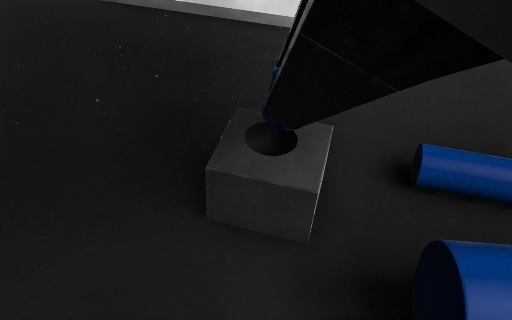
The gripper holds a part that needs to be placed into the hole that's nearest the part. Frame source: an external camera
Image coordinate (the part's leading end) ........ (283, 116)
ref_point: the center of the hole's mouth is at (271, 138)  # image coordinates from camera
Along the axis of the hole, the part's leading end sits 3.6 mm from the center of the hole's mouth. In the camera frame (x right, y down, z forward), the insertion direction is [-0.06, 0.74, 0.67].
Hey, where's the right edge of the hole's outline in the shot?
(297, 140)

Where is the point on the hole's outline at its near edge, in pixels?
(268, 155)

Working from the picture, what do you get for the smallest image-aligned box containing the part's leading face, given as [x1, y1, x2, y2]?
[261, 102, 306, 131]

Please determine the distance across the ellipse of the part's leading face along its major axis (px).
46

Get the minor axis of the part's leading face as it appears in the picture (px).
28

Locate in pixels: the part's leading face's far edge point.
(285, 102)

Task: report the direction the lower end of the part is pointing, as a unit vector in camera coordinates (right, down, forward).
[-0.18, 0.71, 0.68]

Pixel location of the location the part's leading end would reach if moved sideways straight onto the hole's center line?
(271, 128)

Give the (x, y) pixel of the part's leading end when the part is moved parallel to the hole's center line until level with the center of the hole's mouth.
(282, 125)

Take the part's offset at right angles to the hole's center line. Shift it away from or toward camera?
Toward

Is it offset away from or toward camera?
Away

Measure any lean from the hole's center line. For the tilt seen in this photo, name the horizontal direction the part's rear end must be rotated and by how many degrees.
Left, 7.6°

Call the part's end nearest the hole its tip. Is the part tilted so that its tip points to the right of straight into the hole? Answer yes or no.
no
